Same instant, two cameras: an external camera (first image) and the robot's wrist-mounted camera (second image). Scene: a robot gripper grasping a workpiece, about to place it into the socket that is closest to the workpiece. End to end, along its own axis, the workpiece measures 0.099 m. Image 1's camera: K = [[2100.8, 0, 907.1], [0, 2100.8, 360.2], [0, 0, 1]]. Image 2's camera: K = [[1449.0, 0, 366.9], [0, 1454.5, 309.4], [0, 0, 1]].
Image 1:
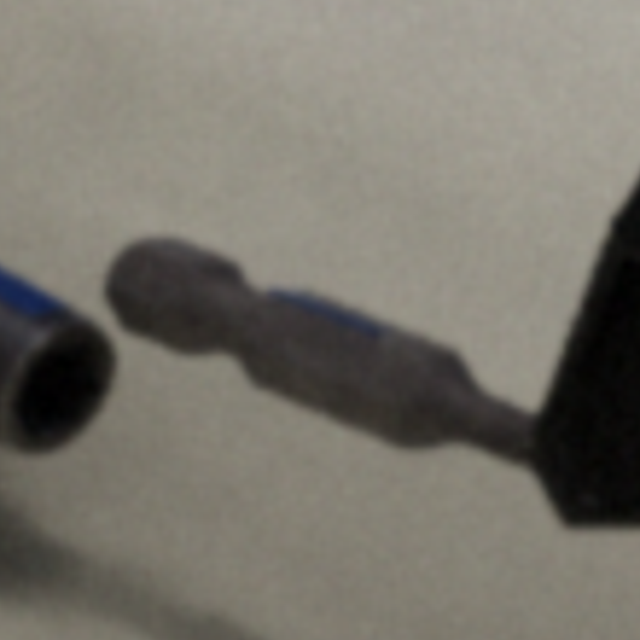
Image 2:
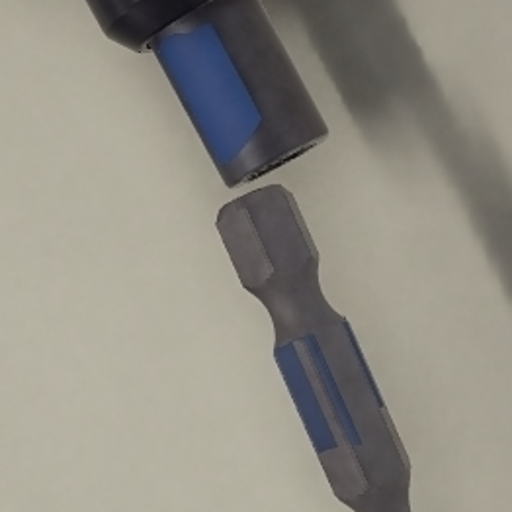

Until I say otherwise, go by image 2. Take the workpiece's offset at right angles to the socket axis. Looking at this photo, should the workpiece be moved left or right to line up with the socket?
It should be moved right.

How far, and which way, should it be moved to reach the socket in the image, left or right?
3.7 mm right

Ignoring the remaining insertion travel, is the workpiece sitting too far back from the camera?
No.

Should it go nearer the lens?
No

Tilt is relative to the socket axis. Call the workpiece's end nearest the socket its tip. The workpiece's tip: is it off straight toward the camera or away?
Away, by 4°.

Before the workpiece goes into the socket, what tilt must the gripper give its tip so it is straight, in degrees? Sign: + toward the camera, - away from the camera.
+4°

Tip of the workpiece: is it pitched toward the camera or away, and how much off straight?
Away, 4°

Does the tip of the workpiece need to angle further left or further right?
Further left

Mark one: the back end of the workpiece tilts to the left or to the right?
left
